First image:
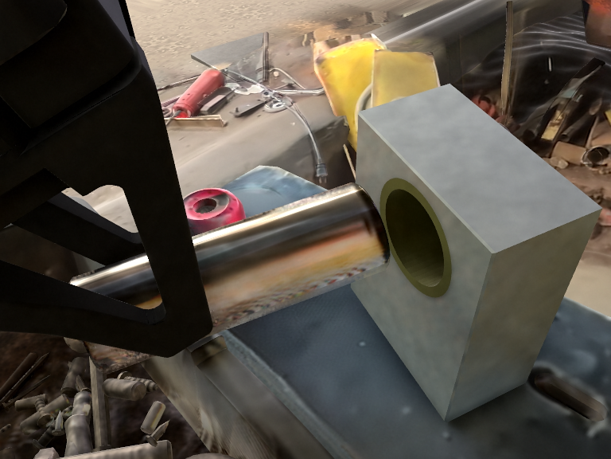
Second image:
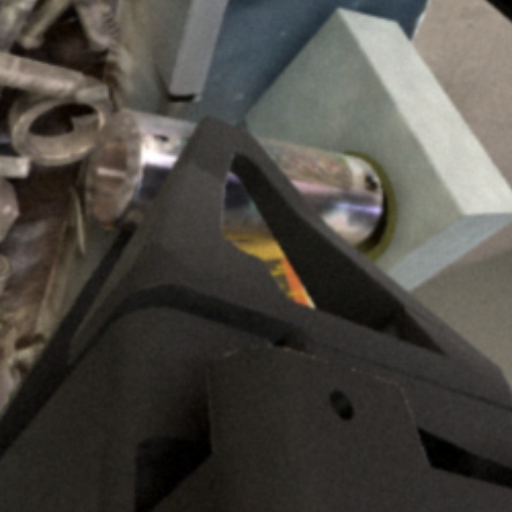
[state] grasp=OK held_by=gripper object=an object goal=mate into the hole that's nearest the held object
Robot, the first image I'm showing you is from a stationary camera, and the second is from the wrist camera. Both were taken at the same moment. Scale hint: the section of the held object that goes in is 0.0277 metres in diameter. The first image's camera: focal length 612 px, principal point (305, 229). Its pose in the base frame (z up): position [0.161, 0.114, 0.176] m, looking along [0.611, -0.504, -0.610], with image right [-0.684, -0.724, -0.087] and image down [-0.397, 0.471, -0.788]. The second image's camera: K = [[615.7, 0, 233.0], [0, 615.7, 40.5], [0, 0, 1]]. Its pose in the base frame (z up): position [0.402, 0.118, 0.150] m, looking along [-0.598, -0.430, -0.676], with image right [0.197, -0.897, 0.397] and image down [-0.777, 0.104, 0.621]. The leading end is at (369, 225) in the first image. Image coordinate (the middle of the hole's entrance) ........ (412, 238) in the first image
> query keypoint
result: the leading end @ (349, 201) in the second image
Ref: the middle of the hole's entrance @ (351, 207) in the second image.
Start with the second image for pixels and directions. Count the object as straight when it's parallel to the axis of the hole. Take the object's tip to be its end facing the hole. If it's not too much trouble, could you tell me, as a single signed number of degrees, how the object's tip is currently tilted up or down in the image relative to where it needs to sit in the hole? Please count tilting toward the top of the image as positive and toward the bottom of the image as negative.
-6°
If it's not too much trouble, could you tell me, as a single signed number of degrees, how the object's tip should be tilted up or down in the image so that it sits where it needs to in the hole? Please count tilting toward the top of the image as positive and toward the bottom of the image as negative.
+6°
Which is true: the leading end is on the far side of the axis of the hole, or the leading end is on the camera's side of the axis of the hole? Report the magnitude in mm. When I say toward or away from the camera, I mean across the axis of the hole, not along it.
Camera's side, 8.3 mm
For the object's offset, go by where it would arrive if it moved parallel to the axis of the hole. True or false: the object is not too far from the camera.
True
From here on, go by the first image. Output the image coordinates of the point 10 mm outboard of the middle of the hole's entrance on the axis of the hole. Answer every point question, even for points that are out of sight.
(383, 249)
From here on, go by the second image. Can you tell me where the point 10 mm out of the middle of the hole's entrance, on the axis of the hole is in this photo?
(329, 208)
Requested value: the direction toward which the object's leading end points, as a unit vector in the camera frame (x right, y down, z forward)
[0.78, 0.24, 0.58]
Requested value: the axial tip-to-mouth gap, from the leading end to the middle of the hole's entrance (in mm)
9.9 mm
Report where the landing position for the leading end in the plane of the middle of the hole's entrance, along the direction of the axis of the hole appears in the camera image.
(370, 200)
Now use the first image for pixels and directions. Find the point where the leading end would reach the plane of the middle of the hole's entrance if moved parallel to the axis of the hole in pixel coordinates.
(398, 214)
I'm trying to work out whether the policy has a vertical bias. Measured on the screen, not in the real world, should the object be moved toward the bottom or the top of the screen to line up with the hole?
Bottom
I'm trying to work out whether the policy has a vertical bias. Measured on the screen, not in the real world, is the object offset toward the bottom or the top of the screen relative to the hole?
Top
